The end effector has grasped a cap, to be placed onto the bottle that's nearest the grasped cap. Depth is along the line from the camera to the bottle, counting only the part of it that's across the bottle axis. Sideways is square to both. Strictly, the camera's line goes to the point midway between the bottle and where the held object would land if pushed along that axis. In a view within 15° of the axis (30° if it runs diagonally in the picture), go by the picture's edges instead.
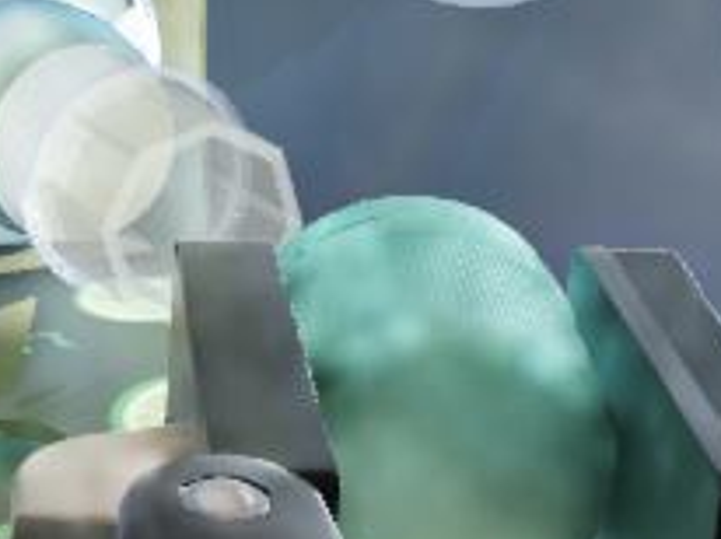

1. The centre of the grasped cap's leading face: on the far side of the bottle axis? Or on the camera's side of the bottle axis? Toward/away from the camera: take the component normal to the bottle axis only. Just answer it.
camera's side
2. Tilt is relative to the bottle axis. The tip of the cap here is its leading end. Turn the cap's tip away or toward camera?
toward
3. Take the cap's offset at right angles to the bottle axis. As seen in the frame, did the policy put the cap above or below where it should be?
Above
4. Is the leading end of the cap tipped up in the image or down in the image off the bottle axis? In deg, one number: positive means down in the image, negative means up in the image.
-19
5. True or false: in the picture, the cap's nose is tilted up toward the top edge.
True
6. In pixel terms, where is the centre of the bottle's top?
(203, 227)
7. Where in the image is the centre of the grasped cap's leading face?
(397, 339)
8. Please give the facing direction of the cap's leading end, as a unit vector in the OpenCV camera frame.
[-0.01, -0.42, 0.91]
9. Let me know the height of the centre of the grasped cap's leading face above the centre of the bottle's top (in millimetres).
38.4 mm
